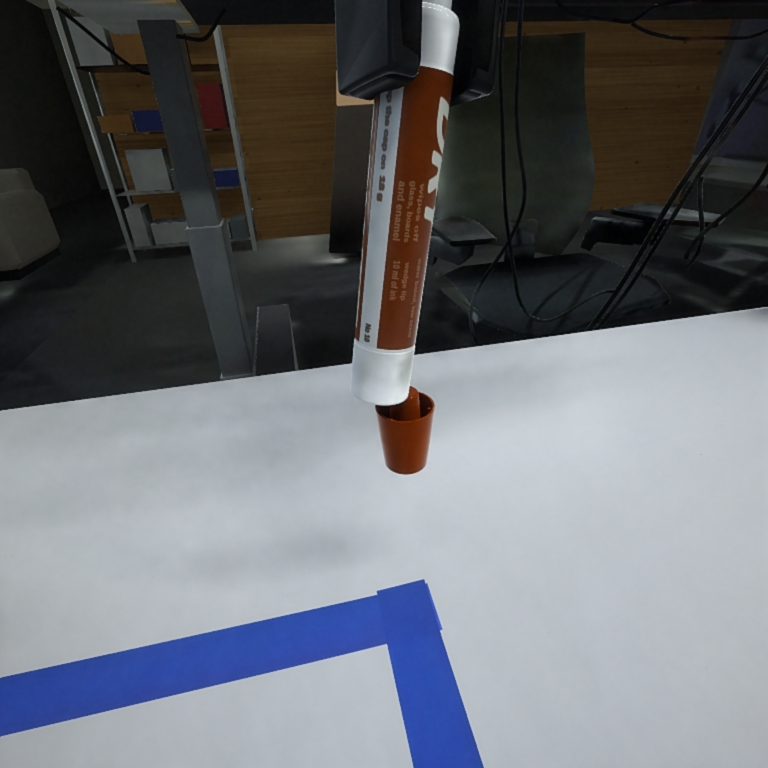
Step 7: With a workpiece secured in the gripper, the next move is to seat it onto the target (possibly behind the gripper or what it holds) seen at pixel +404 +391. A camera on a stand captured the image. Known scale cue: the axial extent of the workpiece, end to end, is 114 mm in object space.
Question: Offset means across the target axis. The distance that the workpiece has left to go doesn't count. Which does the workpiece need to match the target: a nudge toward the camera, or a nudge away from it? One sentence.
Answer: It needs a nudge away from the camera.

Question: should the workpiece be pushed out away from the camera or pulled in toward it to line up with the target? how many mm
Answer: pushed out away from the camera, 4.1 mm

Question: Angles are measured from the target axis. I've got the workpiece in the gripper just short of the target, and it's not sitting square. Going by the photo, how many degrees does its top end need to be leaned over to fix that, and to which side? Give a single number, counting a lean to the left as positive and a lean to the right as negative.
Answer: 8.3°

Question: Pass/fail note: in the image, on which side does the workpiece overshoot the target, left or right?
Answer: Left

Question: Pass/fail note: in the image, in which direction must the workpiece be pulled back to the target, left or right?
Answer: Right

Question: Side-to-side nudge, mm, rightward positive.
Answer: 7.9 mm

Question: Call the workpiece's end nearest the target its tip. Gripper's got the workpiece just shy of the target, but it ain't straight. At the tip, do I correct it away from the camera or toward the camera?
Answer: Away
